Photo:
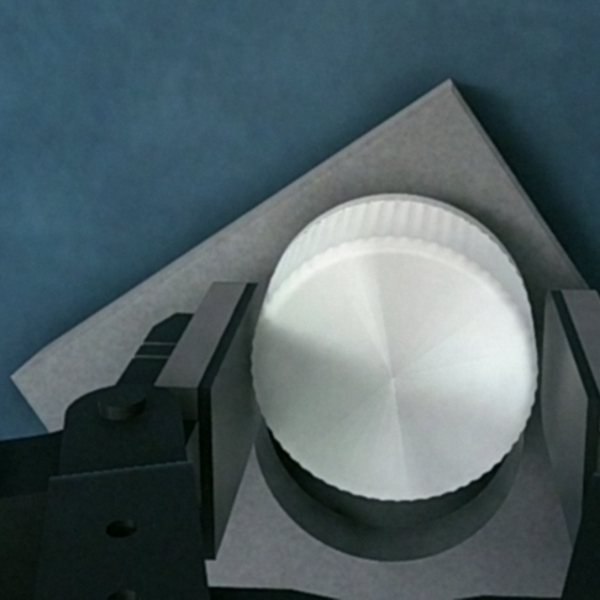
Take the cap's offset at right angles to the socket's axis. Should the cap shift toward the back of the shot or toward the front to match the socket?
Toward the back
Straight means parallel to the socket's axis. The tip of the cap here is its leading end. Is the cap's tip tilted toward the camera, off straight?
Yes.
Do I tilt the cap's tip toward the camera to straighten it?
No.
